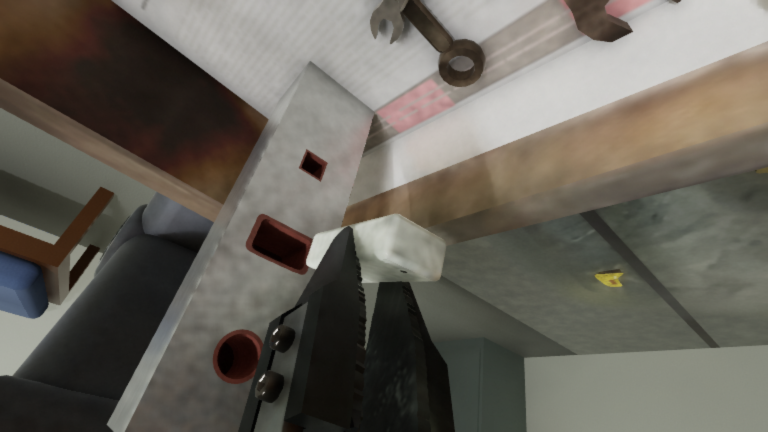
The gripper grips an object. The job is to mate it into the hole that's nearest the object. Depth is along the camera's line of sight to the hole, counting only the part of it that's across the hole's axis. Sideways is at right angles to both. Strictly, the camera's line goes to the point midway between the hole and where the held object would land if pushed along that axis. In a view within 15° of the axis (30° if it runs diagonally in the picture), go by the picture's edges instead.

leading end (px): (333, 258)
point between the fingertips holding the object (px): (371, 247)
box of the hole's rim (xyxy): [249, 217, 311, 272]
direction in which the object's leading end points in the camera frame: [-0.62, 0.16, 0.77]
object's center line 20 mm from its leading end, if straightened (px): (364, 244)
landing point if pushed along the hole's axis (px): (306, 271)
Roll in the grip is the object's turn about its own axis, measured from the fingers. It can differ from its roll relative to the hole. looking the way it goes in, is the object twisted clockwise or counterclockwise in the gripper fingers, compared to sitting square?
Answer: counterclockwise
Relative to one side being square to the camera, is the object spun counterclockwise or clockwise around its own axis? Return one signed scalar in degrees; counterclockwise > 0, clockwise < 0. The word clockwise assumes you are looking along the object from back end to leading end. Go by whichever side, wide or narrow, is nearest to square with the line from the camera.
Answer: -27
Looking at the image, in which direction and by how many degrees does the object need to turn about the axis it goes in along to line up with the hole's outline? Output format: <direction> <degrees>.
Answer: clockwise 4
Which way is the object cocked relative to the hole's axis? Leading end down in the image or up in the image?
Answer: up
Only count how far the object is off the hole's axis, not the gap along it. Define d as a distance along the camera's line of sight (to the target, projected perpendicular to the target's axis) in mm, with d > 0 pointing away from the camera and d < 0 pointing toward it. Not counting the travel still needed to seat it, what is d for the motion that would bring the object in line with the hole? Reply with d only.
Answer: -4
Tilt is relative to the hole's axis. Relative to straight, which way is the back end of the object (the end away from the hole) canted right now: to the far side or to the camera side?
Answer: Camera side
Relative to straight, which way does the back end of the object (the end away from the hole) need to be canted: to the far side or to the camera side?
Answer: Far side
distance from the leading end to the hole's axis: 15 mm
